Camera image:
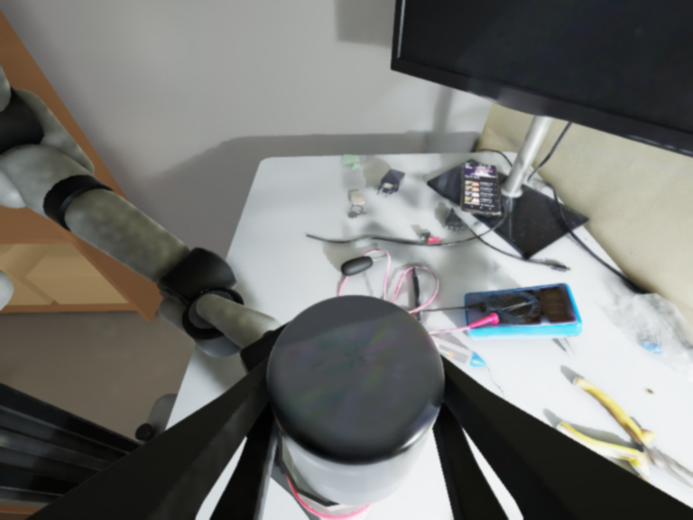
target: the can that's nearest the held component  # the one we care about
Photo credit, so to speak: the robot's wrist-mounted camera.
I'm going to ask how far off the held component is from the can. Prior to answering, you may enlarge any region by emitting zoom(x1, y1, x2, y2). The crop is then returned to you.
zoom(240, 280, 480, 520)
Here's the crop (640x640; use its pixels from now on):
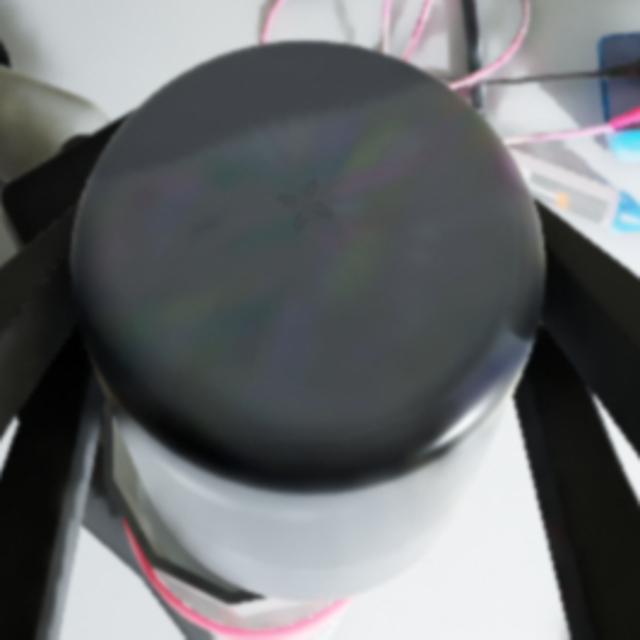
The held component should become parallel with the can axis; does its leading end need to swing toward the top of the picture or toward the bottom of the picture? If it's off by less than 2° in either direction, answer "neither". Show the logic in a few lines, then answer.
Leading end at (305, 377)
50 mm back along its center line: (306, 207)
If it were straight, that would be at (306, 246)
The difference has a component of 40.2 px toward the top of the picture
At about 8.93 px/mm, that's 40.2 / 8.93 = 4.5 mm
Its rear end leans asin(4.5 / 50) = 5° that way, so its leading end points toward the bottom of the picture
Final answer: Up
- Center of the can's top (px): (253, 406)
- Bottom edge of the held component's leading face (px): (309, 602)
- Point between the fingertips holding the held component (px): (304, 220)
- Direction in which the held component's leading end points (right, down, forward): [0.02, 0.74, 0.67]
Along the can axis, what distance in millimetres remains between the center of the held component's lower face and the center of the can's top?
Hard to tell when looking along the axis: probably 0 to 15 mm. A look from the side would settle it.
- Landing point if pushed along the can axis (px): (305, 386)
